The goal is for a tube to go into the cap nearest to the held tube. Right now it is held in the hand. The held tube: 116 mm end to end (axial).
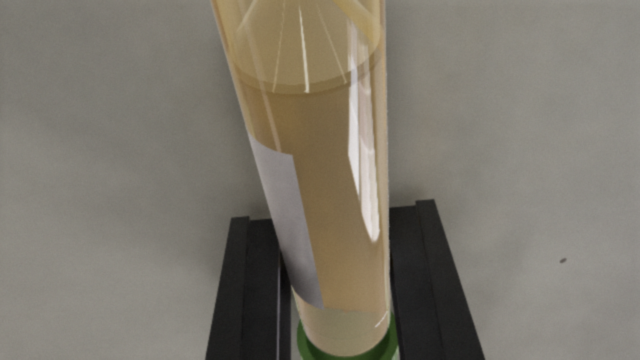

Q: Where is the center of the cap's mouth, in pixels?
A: (347, 332)
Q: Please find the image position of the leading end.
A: (345, 314)
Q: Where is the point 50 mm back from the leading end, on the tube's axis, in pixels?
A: (331, 217)
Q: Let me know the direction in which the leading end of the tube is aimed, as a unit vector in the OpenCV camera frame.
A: [0.11, 0.65, 0.75]
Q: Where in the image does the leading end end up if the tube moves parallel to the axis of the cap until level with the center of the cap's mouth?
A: (348, 340)
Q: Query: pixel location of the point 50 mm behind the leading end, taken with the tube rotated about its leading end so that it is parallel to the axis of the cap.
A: (334, 205)
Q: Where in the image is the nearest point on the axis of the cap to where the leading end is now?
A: (344, 306)
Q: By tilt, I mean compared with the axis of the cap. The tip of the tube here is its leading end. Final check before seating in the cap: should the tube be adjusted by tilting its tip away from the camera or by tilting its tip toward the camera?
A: It should be adjusted by tilting its tip 4° toward the camera.
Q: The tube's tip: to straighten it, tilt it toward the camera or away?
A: Toward, by 4°.
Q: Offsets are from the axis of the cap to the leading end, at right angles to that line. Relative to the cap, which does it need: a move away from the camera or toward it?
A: away
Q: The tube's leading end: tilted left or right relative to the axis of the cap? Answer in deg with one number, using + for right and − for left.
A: 1
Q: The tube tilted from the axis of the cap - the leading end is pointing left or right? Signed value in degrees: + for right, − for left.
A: 1
